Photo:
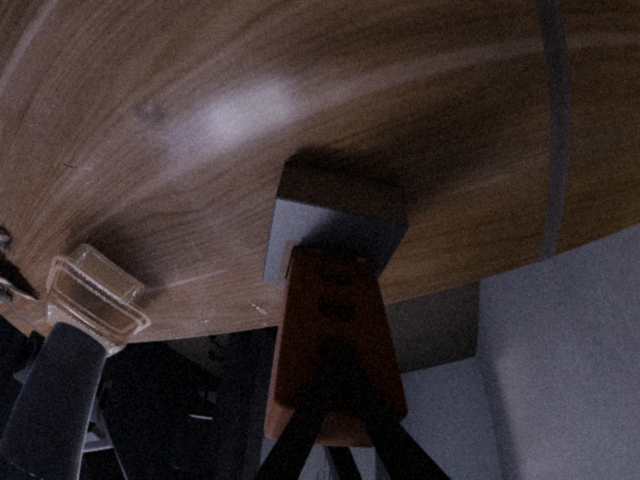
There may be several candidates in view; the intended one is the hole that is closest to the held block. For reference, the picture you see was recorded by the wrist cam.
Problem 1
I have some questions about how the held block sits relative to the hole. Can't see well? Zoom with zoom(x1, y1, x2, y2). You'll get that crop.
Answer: zoom(120, 110, 480, 470)
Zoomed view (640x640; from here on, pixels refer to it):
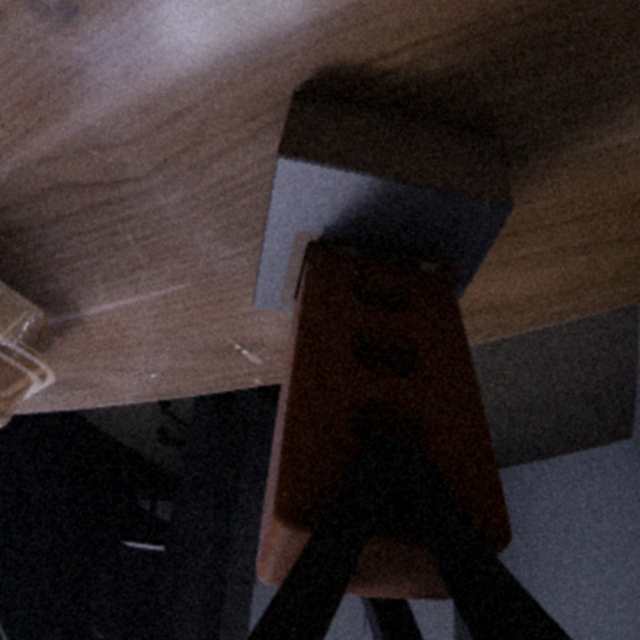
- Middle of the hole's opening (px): (369, 285)
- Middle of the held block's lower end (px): (370, 297)
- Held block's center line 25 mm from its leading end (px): (371, 340)
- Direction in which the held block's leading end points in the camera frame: [0.00, -0.49, 0.87]
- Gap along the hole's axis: 7.4 mm
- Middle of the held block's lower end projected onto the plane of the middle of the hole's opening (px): (370, 283)
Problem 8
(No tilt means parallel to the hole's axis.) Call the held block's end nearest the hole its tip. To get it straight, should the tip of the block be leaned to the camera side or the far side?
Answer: Lean it 14° to the camera side.
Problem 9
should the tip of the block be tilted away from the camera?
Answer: no
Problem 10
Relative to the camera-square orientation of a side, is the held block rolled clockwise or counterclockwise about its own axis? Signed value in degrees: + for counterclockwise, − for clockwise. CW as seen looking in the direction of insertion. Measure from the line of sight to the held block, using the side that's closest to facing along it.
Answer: -17
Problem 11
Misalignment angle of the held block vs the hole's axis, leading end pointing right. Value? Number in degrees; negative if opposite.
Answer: -2
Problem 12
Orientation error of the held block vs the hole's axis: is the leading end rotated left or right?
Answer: Left
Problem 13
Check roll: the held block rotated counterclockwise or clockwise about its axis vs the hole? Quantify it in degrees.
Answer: 1° clockwise
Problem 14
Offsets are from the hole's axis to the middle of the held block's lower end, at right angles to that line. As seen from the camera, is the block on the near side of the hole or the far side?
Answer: near
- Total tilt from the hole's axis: 14°
